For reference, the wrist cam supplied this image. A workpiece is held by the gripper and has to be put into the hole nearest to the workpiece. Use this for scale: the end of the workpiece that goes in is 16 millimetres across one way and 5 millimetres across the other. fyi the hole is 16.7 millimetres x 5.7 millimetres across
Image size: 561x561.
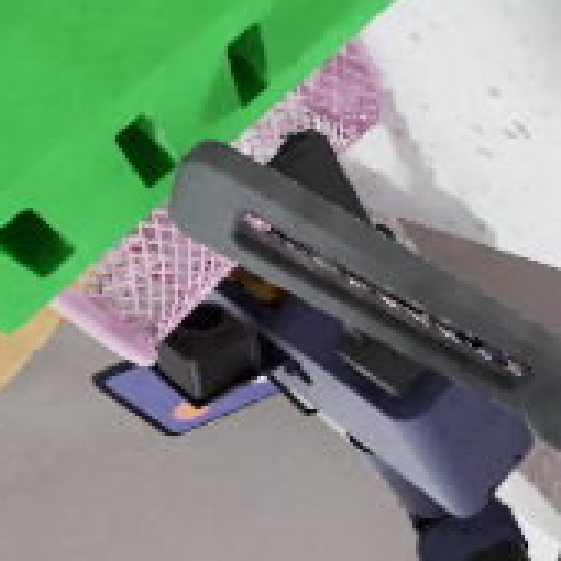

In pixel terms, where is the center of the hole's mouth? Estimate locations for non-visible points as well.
(149, 151)
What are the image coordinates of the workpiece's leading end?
(179, 176)
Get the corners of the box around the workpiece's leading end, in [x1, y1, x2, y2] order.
[160, 129, 199, 221]
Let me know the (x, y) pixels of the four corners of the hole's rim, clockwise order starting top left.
(112, 137), (150, 106), (180, 162), (148, 190)
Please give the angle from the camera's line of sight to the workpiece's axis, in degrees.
77°
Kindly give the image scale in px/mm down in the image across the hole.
8.0
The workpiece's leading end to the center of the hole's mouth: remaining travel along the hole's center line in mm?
5 mm
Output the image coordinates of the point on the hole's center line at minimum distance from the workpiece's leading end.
(179, 177)
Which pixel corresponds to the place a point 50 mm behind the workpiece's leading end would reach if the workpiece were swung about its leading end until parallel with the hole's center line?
(475, 426)
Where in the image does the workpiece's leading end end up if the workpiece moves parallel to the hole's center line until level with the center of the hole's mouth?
(149, 151)
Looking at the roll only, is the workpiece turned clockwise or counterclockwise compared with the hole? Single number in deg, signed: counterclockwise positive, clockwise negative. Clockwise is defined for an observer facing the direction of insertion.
-26
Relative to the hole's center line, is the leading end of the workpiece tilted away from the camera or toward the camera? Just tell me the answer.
toward
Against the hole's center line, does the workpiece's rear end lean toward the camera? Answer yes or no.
no
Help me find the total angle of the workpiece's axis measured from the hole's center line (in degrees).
15°
